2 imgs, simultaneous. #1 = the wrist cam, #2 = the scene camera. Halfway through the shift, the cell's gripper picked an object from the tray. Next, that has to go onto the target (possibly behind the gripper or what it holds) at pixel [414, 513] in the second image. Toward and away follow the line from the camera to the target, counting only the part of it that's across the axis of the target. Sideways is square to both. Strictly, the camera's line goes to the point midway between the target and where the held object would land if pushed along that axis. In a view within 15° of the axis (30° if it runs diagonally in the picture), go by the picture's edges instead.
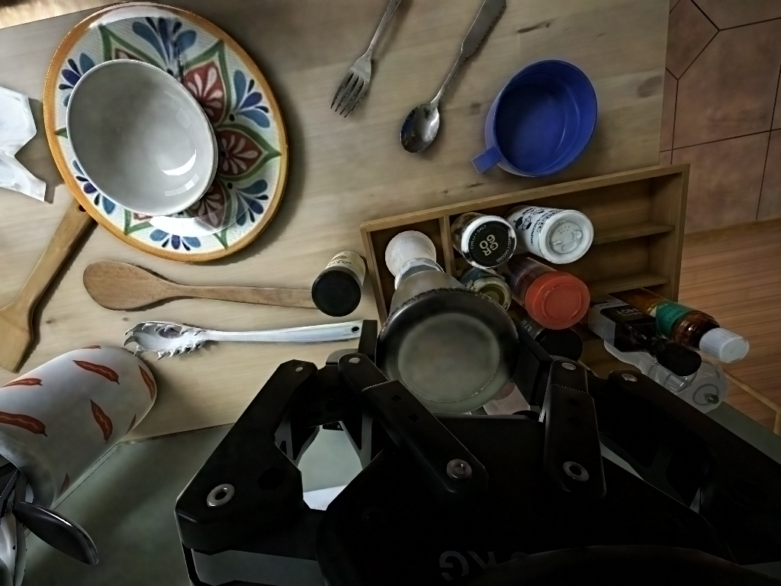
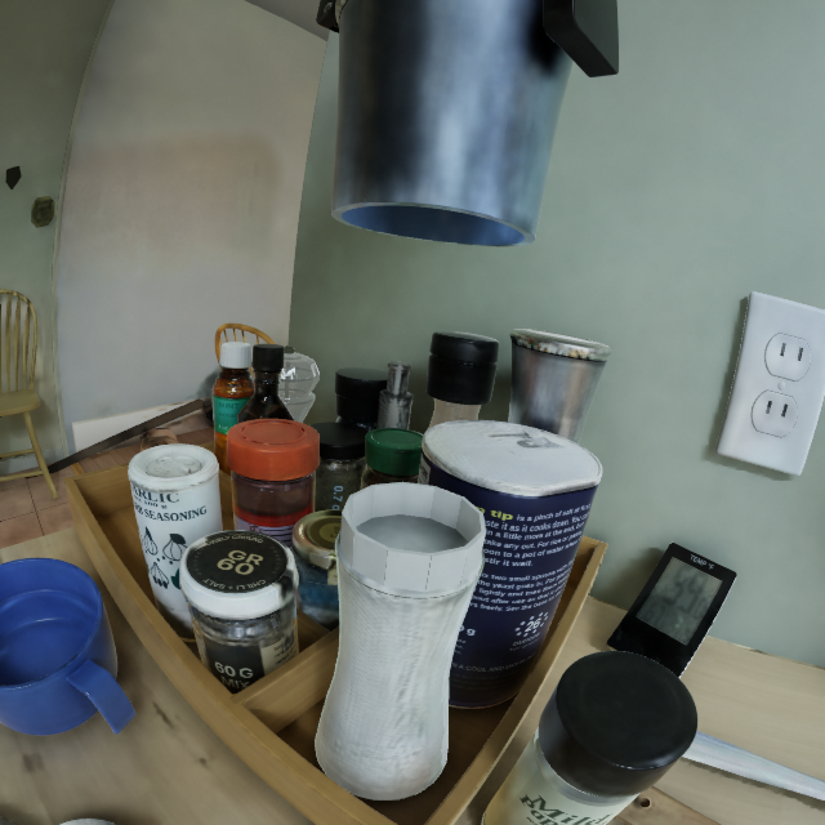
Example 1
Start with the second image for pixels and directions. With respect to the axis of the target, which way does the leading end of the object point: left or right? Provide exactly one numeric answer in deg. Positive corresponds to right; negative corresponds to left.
-0.4
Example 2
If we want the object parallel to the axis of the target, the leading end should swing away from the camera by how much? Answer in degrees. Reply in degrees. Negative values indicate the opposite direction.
1.3
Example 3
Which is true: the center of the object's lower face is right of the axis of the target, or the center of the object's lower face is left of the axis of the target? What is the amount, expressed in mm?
left, 4.6 mm
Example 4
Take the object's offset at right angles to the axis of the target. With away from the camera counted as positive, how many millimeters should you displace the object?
11.0 mm
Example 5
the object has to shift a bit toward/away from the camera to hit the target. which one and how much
away, 11.0 mm
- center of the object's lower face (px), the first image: (429, 307)
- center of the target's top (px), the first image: (421, 287)
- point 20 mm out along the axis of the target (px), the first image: (424, 294)
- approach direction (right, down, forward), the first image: [-0.01, -0.30, 0.95]
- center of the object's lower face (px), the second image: (433, 227)
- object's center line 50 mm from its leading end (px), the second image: (455, 52)
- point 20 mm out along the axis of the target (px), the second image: (423, 453)
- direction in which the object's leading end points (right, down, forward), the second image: [-0.12, 0.96, 0.26]
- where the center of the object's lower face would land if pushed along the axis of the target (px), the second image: (396, 530)
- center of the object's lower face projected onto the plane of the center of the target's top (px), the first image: (417, 275)
